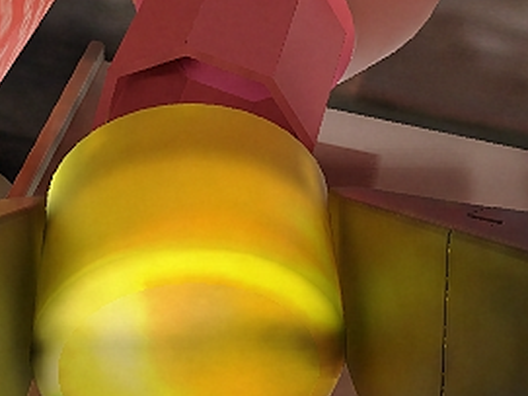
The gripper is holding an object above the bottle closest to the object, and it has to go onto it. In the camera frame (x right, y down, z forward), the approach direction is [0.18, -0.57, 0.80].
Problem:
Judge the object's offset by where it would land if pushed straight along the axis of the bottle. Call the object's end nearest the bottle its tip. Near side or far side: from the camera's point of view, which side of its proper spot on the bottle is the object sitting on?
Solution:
Far side

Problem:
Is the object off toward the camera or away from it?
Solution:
away

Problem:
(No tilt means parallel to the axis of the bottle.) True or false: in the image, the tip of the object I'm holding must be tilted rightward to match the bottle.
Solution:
True

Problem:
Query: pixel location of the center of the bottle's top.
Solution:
[200, 139]

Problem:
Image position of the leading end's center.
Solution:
[189, 199]

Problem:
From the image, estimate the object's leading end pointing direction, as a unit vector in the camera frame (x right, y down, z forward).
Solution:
[-0.08, -0.58, 0.81]

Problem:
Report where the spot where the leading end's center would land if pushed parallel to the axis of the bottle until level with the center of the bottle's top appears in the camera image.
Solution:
[199, 171]

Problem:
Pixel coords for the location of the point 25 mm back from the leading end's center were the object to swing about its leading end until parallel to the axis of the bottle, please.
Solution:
[129, 359]
